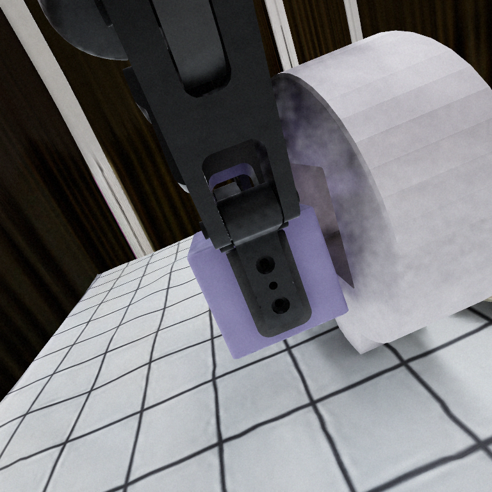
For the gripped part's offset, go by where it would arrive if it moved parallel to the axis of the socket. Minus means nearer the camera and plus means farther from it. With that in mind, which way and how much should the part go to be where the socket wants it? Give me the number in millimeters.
-7.1 mm

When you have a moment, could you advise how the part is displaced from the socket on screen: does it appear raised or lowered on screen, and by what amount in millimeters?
Lowered, 12.4 mm
